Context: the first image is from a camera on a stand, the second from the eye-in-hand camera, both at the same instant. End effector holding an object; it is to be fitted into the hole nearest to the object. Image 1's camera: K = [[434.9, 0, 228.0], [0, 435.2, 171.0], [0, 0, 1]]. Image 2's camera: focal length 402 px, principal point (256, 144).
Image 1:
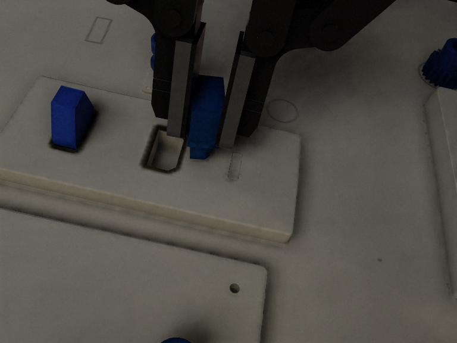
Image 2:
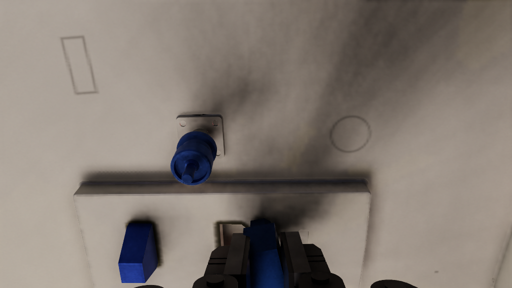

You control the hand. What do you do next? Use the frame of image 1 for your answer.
Swing the object's rear end 5° toward the viewer, pivoting on its leading end. Twist it 12° clockwise, as seen from its rear end. Shift the object 13.0 mm to the left and 3.1 mm toward the viewer. Then push it straight in.
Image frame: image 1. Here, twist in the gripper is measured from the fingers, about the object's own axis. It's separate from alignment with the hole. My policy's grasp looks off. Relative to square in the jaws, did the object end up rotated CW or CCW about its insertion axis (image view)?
CCW
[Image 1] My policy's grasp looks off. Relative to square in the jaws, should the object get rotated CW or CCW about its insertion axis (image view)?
CW
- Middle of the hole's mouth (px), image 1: (166, 148)
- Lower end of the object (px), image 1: (199, 144)
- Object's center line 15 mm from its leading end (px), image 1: (204, 116)
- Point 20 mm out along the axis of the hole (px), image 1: (168, 114)
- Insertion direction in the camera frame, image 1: [-0.15, 0.58, 0.80]
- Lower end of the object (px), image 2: (264, 236)
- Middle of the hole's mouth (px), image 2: (234, 244)
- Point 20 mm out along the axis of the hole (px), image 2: (231, 279)
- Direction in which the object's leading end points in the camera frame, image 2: [0.00, -0.33, 0.94]
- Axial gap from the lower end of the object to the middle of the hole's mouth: 1.5 mm
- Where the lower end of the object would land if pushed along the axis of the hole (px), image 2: (264, 234)
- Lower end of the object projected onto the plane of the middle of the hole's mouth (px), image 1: (199, 146)
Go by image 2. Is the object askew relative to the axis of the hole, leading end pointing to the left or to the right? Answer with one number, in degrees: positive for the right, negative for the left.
0
